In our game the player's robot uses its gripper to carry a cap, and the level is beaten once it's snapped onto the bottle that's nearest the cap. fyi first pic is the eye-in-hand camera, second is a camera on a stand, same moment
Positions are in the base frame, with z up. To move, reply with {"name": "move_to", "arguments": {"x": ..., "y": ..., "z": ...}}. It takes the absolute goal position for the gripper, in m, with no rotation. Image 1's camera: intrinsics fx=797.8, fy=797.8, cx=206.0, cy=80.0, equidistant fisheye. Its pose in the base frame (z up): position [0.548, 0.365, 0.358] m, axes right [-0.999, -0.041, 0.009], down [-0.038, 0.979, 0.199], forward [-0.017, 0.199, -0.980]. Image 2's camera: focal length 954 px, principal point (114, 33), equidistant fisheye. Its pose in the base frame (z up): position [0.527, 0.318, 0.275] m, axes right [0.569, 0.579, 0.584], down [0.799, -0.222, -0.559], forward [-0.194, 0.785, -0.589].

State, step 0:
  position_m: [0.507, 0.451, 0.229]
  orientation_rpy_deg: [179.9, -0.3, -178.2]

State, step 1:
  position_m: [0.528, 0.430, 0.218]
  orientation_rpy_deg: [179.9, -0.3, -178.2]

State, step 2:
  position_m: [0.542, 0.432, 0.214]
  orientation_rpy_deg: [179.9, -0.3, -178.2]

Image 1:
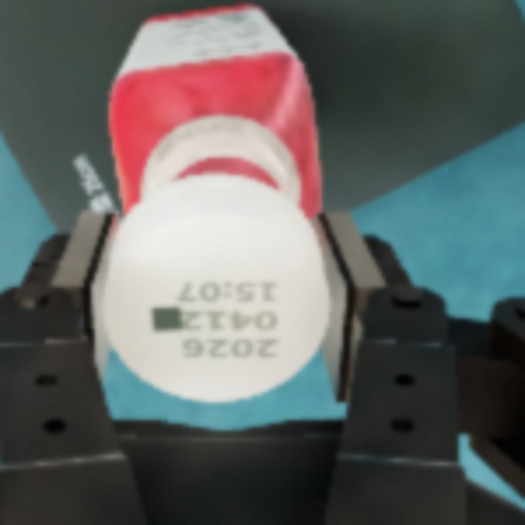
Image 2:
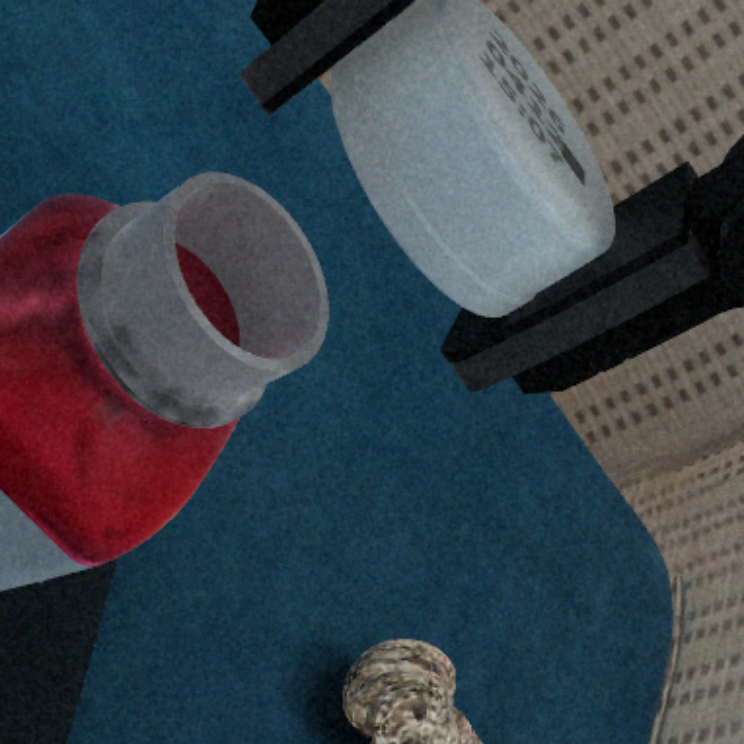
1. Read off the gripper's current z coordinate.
0.214 m
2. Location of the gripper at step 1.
[0.528, 0.430, 0.218]
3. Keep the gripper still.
{"name": "move_to", "arguments": {"x": 0.542, "y": 0.432, "z": 0.214}}
